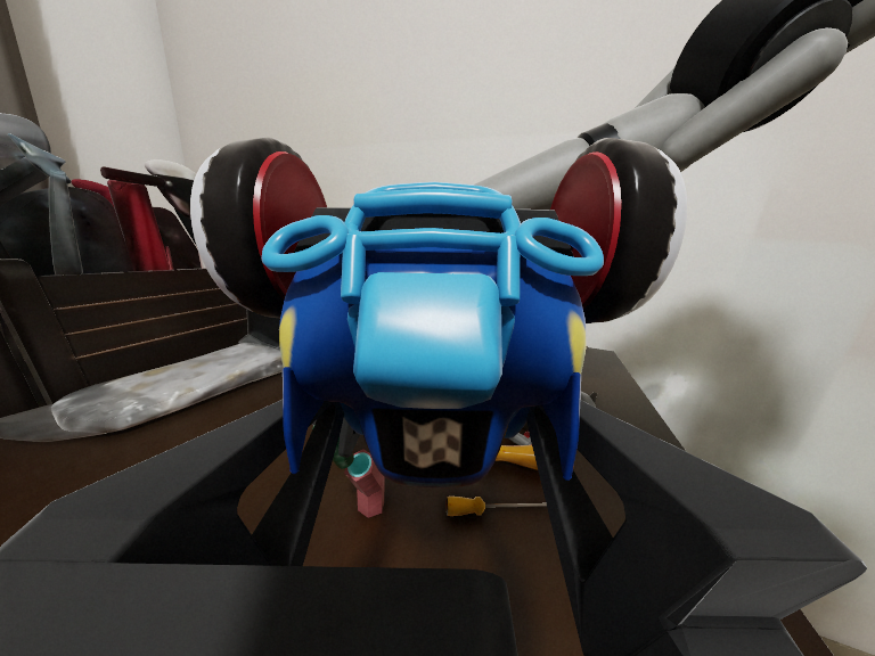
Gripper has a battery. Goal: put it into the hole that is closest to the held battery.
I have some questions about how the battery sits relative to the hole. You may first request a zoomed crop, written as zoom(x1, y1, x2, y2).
zoom(290, 400, 410, 520)
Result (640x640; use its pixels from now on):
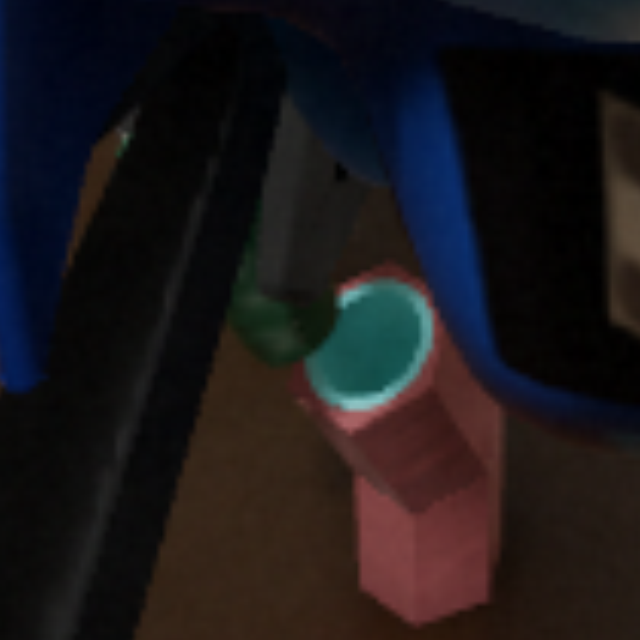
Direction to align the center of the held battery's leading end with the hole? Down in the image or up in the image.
Up
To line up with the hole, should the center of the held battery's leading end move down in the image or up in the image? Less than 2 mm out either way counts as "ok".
Up
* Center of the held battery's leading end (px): (292, 318)
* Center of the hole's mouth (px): (369, 342)
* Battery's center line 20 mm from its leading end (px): (248, 255)
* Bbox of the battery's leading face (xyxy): [244, 270, 341, 368]
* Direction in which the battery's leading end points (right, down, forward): [0.08, 0.75, 0.66]
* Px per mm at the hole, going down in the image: 6.6
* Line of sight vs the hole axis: 29.5 degrees
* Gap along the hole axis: 24.3 mm
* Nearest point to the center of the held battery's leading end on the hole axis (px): (323, 274)
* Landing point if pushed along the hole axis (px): (342, 384)
